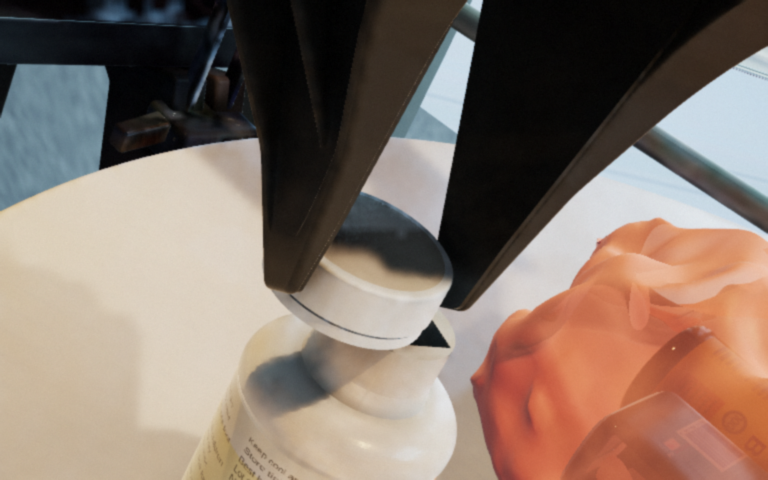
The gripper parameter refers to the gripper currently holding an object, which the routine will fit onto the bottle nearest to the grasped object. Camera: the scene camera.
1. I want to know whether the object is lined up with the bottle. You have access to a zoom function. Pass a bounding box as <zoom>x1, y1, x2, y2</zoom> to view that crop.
<zoom>110, 80, 510, 480</zoom>
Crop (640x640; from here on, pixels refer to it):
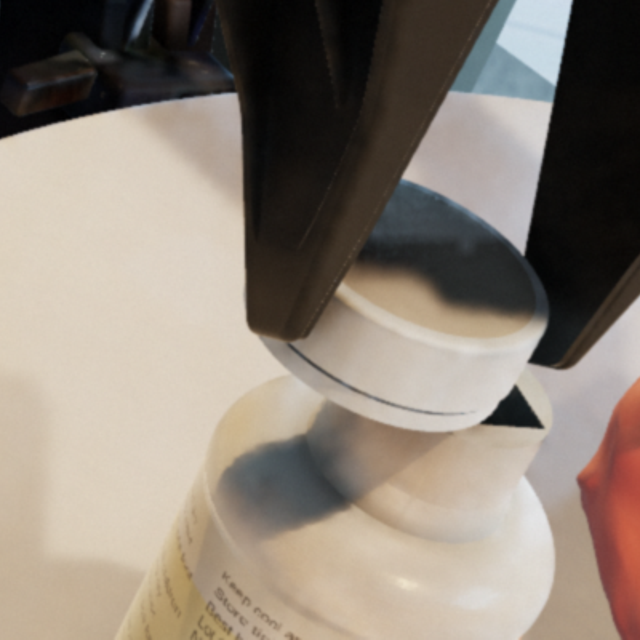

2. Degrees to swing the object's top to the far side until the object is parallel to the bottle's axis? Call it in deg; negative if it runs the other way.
1

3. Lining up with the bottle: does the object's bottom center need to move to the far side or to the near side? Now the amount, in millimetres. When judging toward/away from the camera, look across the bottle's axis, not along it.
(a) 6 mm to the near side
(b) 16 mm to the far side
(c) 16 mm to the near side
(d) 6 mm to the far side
b
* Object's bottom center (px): x=374, y=336
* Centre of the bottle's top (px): x=457, y=376
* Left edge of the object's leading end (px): x=251, y=269
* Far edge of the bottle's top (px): x=479, y=331
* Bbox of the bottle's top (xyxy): [359, 310, 552, 448]
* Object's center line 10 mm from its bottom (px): x=404, y=279
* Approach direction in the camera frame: [-0.42, 0.79, 0.45]
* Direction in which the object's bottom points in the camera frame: [-0.41, 0.78, 0.47]
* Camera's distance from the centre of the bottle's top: 27.4 cm
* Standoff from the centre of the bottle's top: 9 mm
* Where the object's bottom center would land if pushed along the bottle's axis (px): x=349, y=383
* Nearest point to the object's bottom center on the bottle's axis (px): x=482, y=331
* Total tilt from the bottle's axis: 1°
